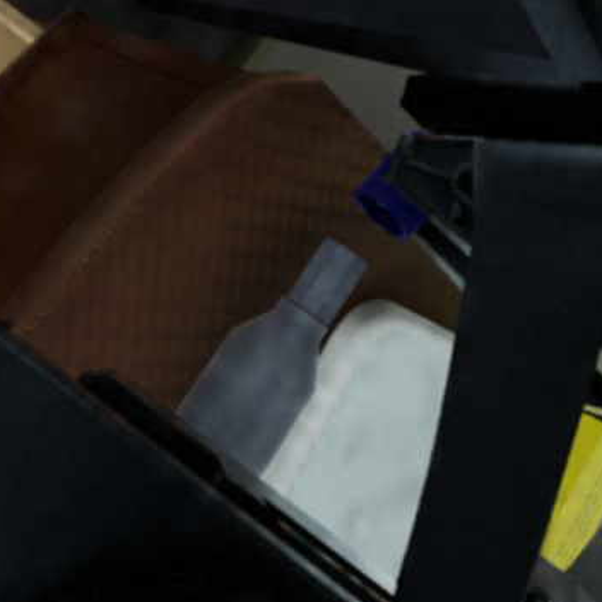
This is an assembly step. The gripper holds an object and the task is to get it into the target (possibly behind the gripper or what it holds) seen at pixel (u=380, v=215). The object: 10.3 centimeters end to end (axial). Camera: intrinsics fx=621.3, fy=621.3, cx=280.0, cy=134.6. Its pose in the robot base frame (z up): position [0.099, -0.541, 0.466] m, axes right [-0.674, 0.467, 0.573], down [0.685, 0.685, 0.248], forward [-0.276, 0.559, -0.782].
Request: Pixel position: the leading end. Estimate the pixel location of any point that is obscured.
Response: (346, 252)

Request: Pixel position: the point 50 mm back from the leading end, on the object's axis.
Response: (235, 421)

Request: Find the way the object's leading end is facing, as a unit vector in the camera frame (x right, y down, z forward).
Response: [0.57, -0.79, 0.23]

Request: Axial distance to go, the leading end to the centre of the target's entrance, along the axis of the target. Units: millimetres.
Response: 10.9 mm

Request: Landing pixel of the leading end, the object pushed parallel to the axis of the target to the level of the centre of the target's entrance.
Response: (373, 223)

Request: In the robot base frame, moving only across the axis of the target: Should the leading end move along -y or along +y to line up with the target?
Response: -y

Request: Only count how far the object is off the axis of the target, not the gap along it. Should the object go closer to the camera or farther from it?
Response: Closer

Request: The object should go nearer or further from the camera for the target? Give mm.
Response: Nearer, 10.4 mm.

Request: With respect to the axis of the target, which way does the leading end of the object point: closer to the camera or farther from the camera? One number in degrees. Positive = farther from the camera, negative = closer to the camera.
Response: -3

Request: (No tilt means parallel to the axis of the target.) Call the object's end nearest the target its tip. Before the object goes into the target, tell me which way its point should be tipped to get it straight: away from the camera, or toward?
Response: Away

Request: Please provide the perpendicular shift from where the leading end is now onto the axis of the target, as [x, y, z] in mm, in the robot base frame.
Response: [0.3, -7.6, 7.1]

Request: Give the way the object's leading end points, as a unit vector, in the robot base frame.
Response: [-0.99, -0.15, -0.05]

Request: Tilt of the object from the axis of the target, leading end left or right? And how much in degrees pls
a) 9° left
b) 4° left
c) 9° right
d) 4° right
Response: a

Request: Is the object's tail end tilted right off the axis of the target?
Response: yes
